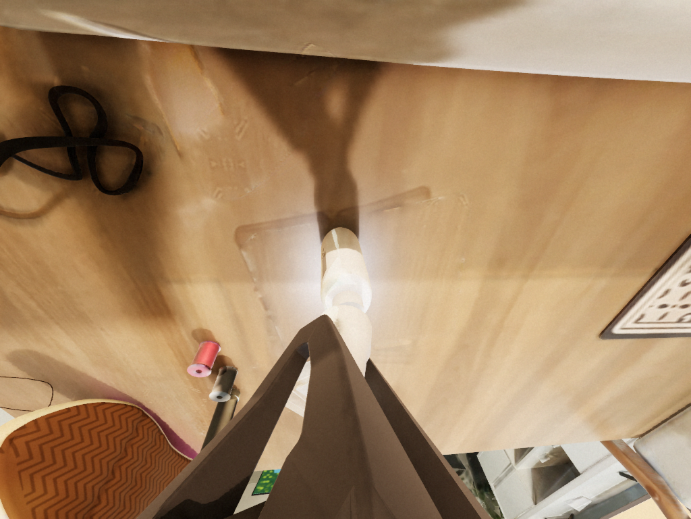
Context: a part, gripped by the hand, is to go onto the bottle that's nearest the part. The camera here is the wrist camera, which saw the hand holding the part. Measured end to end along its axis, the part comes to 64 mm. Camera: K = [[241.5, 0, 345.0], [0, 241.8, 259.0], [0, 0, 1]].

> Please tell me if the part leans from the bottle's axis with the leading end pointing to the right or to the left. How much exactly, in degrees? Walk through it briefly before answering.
Leading end at (344, 325)
10 mm back along its center line: (342, 342)
If it were straight, that would be at (346, 344)
The difference has a component of 4.1 px to the left
At about 2.43 px/mm, that's 4.1 / 2.43 = 1.7 mm
Its rear end leans asin(1.7 / 10) = 10° that way, so its leading end points to the right
Final answer: right, 10°
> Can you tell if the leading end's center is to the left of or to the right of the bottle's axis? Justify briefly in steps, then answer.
Leading end at (344, 325), bottle at (348, 314)
Gap along the axis ≈ 8.7 mm
Pushed straight on, it lands at (343, 311)
Its miss has a component of 4.8 px to the left
Scale that way ≈ 2.08 px/mm
Offset = 4.8 / 2.08 = 2.3 mm
Final answer: left
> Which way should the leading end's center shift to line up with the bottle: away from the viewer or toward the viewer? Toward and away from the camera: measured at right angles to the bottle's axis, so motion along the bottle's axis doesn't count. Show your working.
Leading end at (344, 325), bottle at (348, 314)
Gap along the axis ≈ 8.7 mm
Pushed straight on, it lands at (343, 311)
Its miss has a component of 3.2 px toward the viewer
Scale that way ≈ 1.5 px/mm
Offset = 3.2 / 1.5 = 2.1 mm
Final answer: away
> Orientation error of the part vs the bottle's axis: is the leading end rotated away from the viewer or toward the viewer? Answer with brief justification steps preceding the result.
Leading end at (344, 325)
10 mm back along its center line: (342, 342)
If it were straight, that would be at (346, 344)
The difference has a component of 1.2 px toward the viewer
At about 1.58 px/mm, that's 1.2 / 1.58 = 0.8 mm
Its rear end leans asin(0.8 / 10) = 5° that way, so its leading end points away from the viewer
Final answer: away
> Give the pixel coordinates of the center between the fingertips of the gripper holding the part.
(334, 341)
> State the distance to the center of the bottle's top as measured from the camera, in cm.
12.0 cm
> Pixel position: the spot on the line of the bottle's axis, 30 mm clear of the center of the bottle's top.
(356, 371)
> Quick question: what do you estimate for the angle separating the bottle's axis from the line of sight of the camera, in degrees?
46°
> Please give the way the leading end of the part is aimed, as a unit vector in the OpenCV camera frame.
[0.10, -0.48, 0.87]
